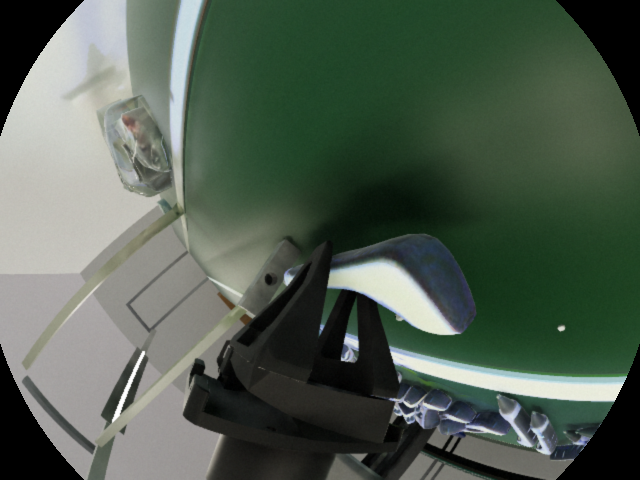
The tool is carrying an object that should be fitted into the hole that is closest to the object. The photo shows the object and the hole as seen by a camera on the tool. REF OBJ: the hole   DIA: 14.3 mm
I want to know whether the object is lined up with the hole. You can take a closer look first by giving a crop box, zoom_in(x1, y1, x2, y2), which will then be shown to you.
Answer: zoom_in(230, 220, 330, 320)
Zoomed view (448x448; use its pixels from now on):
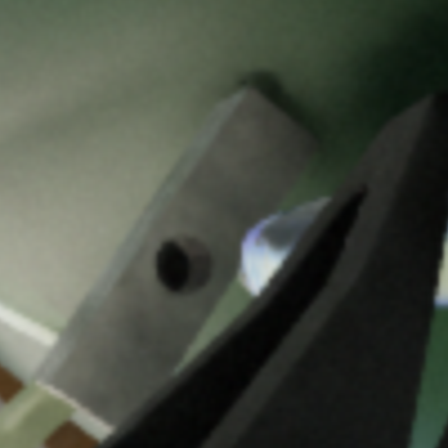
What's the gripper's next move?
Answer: Swing the object's back end 2° to the far side, pivoting on its leading end. Move the object 3.7 mm toward the top of the picture and 7.9 mm to the near side. Then push it straight in.
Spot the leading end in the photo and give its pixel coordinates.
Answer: [244, 273]
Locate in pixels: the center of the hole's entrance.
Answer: [184, 264]
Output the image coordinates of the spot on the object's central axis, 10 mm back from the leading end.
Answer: [258, 271]
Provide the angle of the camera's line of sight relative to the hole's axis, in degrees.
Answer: 16°
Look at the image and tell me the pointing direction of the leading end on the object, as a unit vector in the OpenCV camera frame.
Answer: [-0.43, 0.20, 0.88]
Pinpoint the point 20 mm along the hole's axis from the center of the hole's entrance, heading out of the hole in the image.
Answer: [208, 261]
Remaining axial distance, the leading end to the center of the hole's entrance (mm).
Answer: Can't tell exactly from this far: probably 16 to 42 mm. A closer look would help.
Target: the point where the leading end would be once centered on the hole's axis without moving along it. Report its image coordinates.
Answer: [209, 261]
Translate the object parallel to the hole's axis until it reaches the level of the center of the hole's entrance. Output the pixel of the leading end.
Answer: [217, 276]
